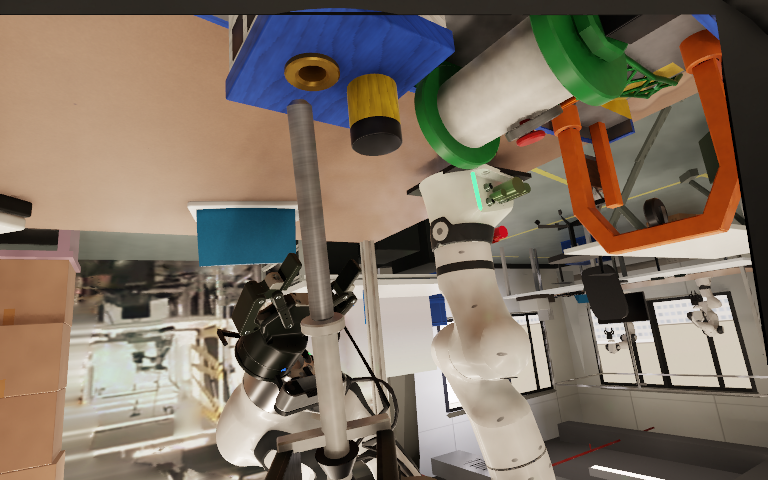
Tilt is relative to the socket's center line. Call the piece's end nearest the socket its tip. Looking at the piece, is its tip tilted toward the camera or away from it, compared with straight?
toward
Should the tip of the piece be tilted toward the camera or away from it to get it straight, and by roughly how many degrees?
Away from the camera, 20°
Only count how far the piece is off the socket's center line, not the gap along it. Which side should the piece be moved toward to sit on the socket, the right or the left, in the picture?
right
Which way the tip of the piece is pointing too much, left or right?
It points too much to the left.
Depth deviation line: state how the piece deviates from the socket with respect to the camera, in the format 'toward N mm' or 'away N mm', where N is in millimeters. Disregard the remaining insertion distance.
away 6.2 mm
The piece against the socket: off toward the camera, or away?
away
